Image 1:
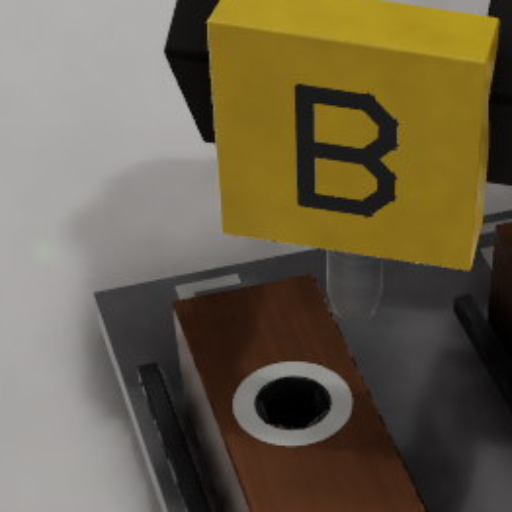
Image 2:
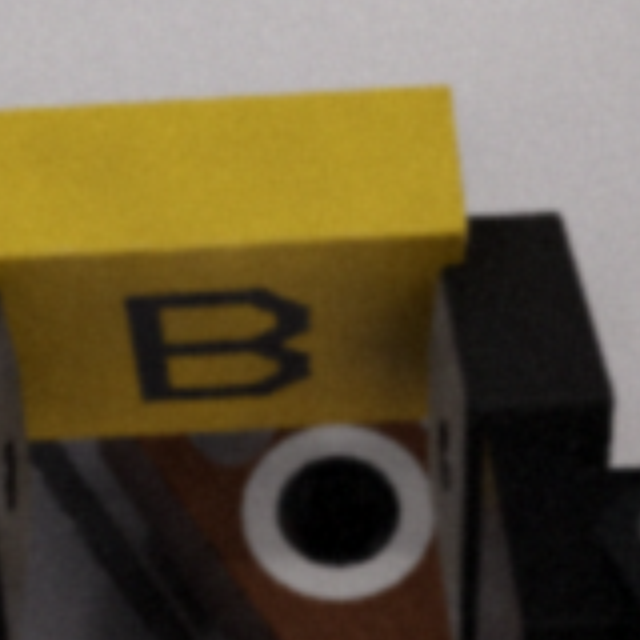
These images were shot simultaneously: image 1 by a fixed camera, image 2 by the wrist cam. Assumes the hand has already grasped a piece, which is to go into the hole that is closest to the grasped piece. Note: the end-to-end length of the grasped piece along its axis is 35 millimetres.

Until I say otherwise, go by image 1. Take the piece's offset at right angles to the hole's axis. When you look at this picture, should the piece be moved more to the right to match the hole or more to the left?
left
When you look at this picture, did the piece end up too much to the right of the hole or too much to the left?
right
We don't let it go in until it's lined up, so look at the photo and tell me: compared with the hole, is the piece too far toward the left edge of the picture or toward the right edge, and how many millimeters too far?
Toward the right edge, 7 mm
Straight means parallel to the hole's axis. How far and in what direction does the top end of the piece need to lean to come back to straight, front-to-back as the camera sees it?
2.9° toward the camera
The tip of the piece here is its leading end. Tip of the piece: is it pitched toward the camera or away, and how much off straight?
Toward, 2.9°
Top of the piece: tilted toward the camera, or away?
Away
